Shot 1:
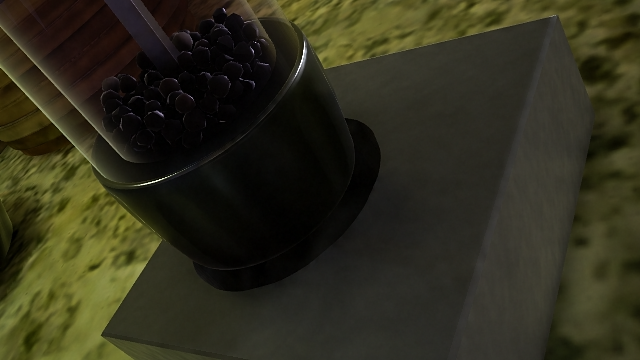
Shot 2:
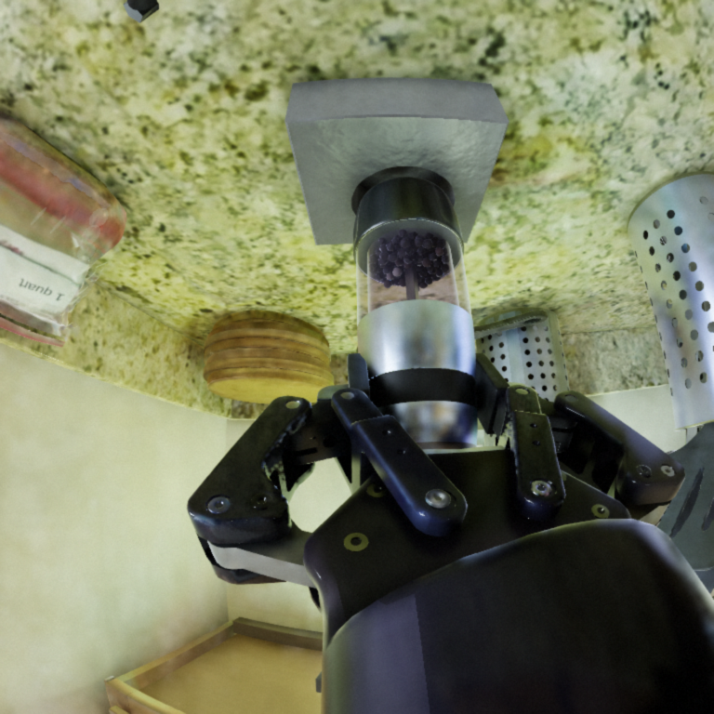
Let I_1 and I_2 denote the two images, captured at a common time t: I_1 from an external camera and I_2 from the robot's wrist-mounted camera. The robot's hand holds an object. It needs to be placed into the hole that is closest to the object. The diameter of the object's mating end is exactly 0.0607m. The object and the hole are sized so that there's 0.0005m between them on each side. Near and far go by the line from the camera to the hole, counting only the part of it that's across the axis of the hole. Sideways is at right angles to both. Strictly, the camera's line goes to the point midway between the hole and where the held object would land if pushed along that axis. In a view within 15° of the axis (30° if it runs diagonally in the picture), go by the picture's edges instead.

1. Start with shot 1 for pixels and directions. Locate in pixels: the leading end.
x=267, y=191
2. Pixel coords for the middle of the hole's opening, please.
x=281, y=196
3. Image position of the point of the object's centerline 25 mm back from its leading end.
x=218, y=126
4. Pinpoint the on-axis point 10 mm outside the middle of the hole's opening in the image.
x=260, y=172
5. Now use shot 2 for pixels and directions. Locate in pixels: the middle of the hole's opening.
x=403, y=203
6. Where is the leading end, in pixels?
x=404, y=209
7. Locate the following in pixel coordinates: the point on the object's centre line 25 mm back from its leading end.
x=407, y=241
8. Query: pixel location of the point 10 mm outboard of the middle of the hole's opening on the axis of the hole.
x=404, y=215
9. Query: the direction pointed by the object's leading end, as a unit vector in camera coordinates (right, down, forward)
[0.00, -0.92, 0.39]
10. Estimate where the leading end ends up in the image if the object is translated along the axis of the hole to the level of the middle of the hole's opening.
x=404, y=205
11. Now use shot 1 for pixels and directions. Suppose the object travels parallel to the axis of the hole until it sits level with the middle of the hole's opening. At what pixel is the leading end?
x=273, y=198
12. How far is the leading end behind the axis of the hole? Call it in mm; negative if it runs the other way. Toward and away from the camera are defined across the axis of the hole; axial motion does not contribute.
+1.8
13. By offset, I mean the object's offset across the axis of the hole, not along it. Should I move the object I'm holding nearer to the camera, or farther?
I should move it nearer.
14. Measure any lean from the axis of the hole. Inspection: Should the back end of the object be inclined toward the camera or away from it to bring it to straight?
The back end should be inclined 4° away from the camera.
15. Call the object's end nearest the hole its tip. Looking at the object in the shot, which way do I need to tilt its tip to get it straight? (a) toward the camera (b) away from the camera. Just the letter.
a
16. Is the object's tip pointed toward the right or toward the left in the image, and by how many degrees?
Toward the left, 3°
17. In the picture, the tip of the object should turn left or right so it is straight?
right
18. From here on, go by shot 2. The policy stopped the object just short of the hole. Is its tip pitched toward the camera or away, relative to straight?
Its tip is pitched away from the camera.
